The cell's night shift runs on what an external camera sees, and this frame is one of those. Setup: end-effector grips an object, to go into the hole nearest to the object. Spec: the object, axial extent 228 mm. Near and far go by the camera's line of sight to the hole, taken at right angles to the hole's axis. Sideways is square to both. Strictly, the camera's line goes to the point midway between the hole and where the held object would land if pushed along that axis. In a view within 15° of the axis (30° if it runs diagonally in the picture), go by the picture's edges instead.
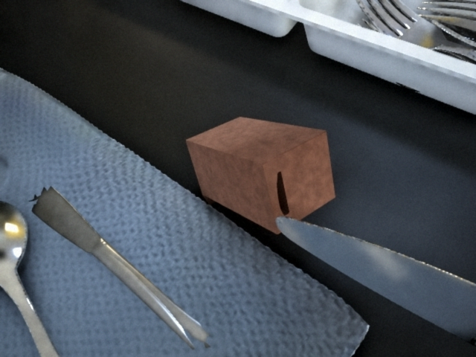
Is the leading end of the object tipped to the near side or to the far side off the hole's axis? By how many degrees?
far side, 1 deg
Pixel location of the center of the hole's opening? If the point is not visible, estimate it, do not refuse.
(281, 194)
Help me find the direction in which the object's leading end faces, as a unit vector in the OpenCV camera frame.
[-0.55, -0.22, 0.81]
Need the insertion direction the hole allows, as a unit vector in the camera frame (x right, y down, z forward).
[-0.56, -0.22, 0.80]
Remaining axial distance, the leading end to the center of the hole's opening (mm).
3.7 mm
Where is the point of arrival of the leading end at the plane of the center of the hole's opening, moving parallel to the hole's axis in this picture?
(270, 219)
